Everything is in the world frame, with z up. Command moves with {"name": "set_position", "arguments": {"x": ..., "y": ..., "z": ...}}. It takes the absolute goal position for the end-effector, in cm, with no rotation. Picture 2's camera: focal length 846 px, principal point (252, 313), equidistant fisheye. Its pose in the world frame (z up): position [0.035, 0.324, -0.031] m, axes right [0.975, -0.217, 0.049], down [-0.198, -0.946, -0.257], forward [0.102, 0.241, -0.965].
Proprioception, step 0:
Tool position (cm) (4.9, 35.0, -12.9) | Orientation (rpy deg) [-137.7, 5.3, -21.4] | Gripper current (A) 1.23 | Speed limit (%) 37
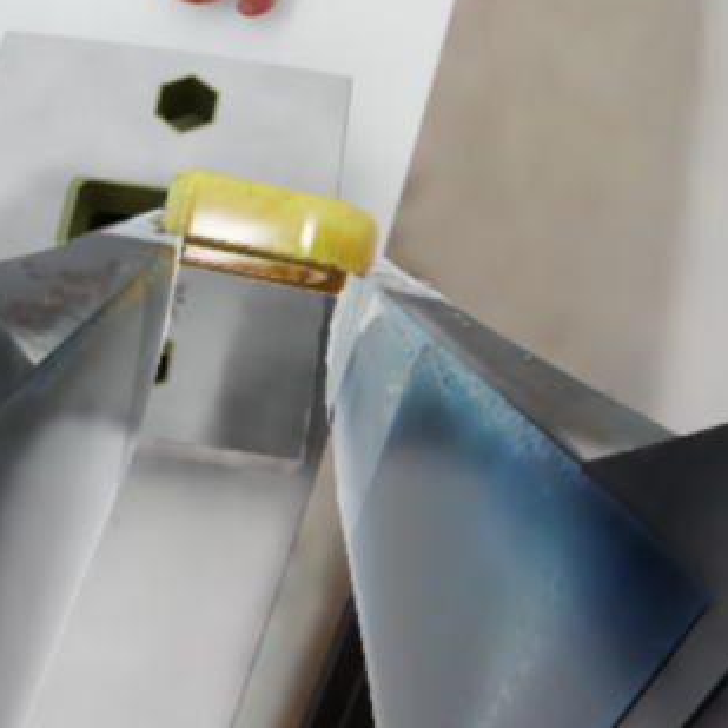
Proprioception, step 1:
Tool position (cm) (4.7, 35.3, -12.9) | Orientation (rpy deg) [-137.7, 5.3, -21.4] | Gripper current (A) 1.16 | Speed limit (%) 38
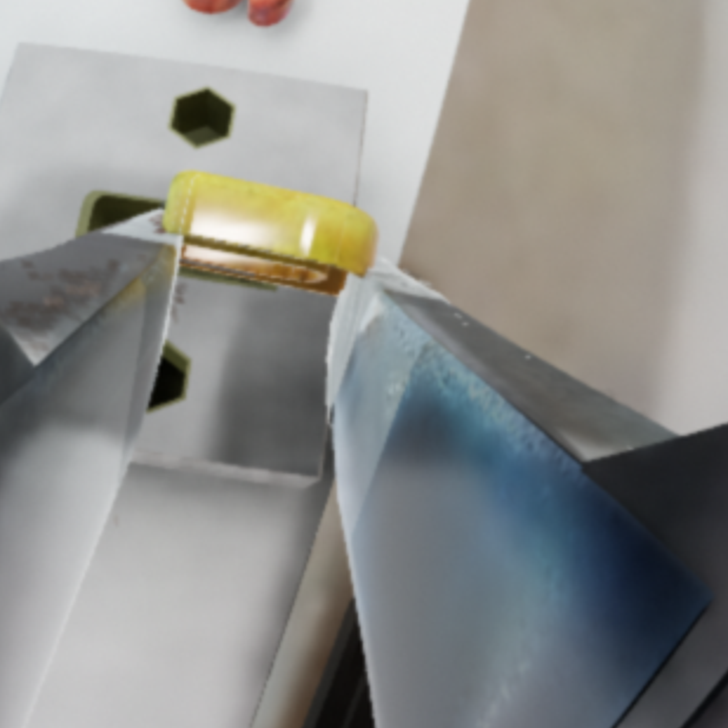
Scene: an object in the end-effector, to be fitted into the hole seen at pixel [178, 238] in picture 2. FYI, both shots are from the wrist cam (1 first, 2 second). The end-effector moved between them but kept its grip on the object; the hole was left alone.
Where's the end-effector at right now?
(4.7, 35.3, -12.9)
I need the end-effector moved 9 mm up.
{"name": "set_position", "arguments": {"x": 4.7, "y": 35.3, "z": -12.0}}
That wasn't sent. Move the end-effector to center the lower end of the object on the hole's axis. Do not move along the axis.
{"name": "set_position", "arguments": {"x": 3.8, "y": 36.3, "z": -12.9}}
